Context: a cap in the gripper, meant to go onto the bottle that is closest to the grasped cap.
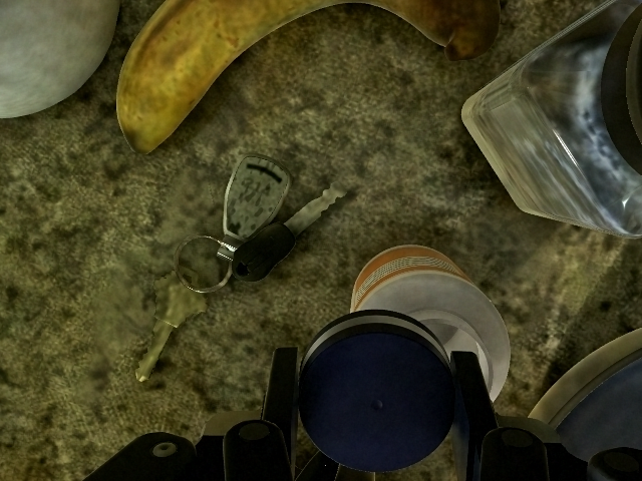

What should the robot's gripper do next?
Tilt the cap's tail end 10° towards the camera, pivoting on its leading end. Shift the cap 16.1 mm right and 4.4 mm away from the camera. Then slide it straight on.
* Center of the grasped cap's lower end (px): [374, 378]
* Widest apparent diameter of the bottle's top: 117 px
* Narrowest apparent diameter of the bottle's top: 111 px
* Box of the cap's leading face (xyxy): [299, 308, 451, 444]
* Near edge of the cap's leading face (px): [360, 309]
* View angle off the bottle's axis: 18°
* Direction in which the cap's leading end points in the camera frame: [0.04, -0.28, 0.96]
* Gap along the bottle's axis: 8.1 mm
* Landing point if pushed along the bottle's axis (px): [374, 369]
